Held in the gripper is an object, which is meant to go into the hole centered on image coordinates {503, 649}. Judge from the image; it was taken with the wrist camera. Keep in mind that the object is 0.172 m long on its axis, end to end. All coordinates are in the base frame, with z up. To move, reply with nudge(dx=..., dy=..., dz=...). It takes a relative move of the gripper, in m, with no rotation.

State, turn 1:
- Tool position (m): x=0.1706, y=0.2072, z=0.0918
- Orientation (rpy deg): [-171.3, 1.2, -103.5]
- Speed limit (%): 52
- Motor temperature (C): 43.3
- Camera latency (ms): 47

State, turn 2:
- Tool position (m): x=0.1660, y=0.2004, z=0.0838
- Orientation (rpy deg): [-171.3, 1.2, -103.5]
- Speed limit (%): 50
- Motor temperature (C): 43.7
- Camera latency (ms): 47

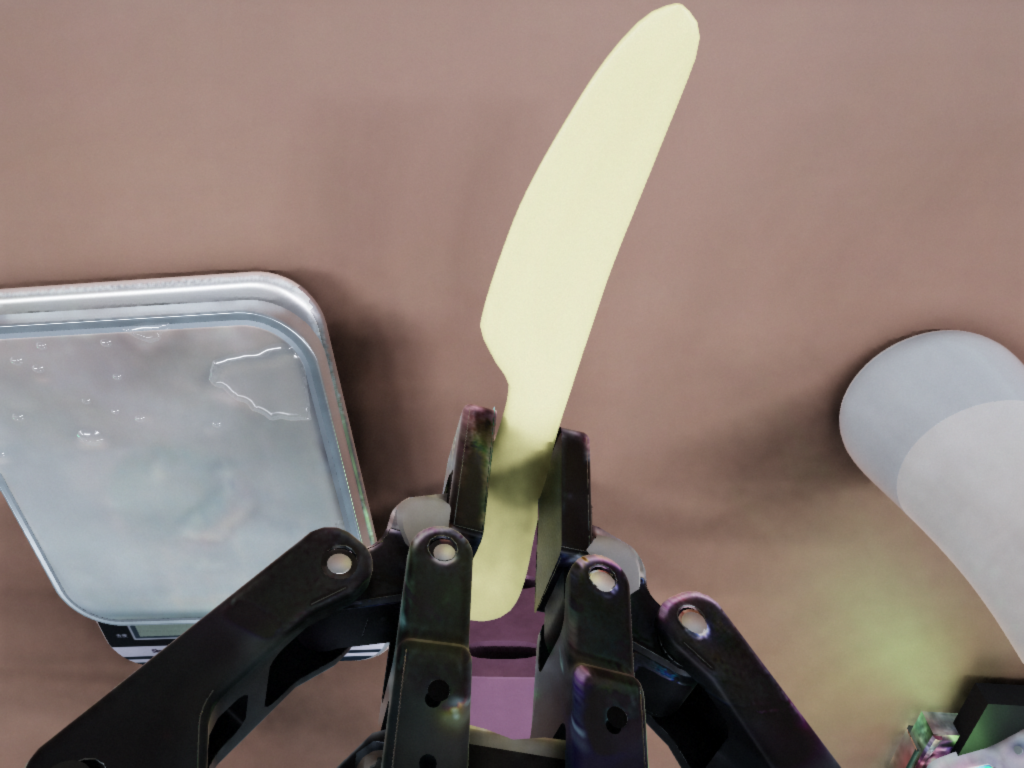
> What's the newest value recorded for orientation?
[-171.3, 1.2, -103.5]
